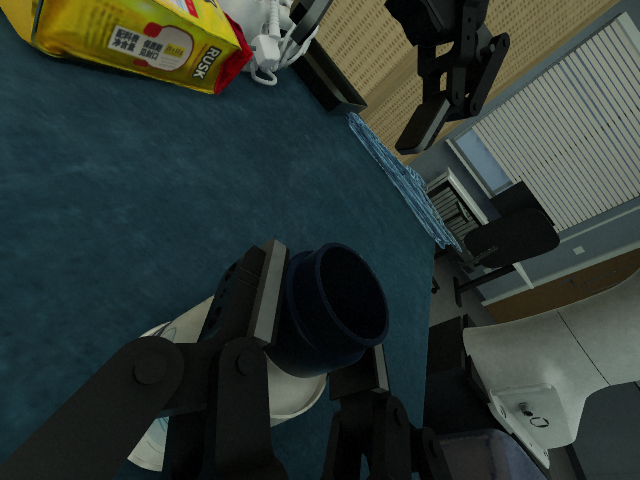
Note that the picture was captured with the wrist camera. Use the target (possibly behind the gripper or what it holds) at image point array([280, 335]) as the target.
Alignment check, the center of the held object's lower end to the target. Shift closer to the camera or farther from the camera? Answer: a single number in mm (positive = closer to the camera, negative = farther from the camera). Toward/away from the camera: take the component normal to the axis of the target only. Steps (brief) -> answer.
Leading end at (295, 320), target at (280, 335)
Gap along the axis ≈ 5.1 mm
Pushed straight in, it lands at (287, 325)
Its miss has a component of 10.7 px farther from the camera
Scale that way ≈ 1.96 px/mm
Offset = 10.7 / 1.96 = 5.5 mm
Final answer: 5.5
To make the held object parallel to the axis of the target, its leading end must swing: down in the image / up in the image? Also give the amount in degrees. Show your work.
Leading end at (295, 320)
30 mm back along its center line: (353, 290)
If it were straight, that would be at (352, 289)
The difference has a component of 1.5 px down in the image
At about 3.09 px/mm, that's 1.5 / 3.09 = 0.5 mm
Its back end leans asin(0.5 / 30) = 1° that way, so its leading end points up in the image
Final answer: 1° down
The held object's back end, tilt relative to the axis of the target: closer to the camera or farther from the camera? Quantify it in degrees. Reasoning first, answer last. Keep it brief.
If it were straight, the held object would be seen about 45° from end-on
It's seen about 45° from end-on
Its back end leans 45 - 45 = 0°
Final answer: 0°
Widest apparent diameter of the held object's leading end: 110 px
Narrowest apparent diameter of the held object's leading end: 78 px
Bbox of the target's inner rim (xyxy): [216, 274, 328, 415]
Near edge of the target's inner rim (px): (222, 368)
